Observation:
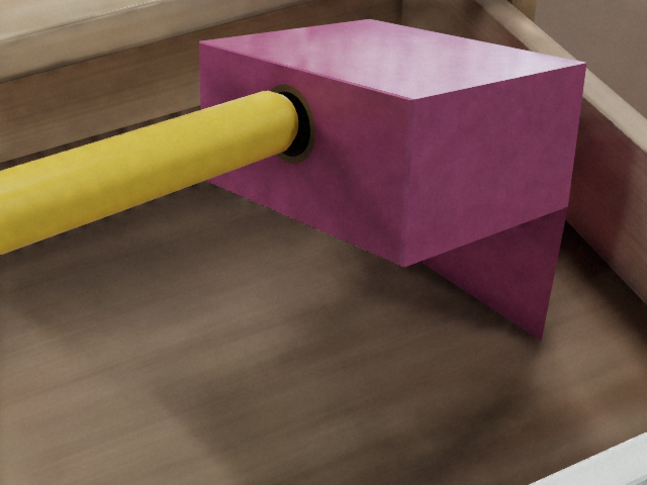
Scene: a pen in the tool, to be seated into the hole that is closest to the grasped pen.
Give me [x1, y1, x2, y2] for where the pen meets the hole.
[110, 0, 400, 290]
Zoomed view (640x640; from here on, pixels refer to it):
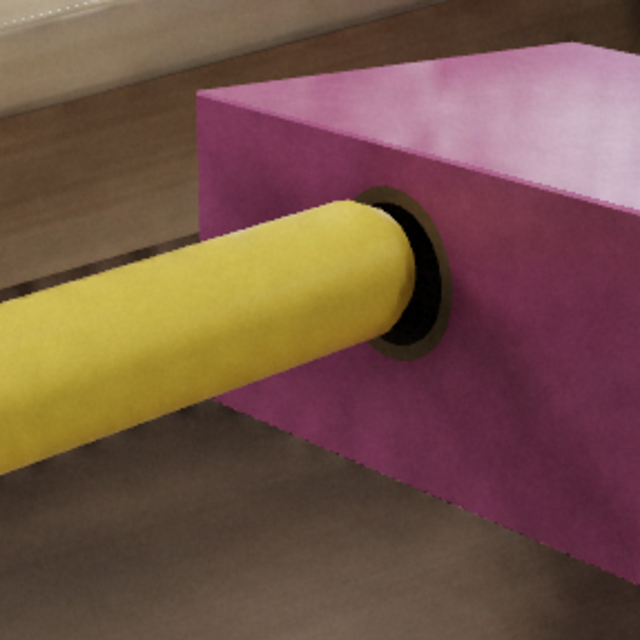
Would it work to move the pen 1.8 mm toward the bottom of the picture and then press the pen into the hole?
Not yet. Swing the pen's back end 5° toward the top of the picture, pivoting on its leading end. Then make that move, and push it straight in.
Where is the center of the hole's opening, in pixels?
(392, 275)
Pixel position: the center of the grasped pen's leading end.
(378, 260)
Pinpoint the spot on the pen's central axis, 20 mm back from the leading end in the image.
(231, 310)
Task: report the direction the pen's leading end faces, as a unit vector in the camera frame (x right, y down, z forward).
[0.71, -0.33, 0.63]
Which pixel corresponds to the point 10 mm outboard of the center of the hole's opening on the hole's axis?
(318, 290)
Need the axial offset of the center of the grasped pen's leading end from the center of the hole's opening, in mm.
1.2 mm
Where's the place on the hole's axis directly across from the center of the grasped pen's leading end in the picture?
(383, 276)
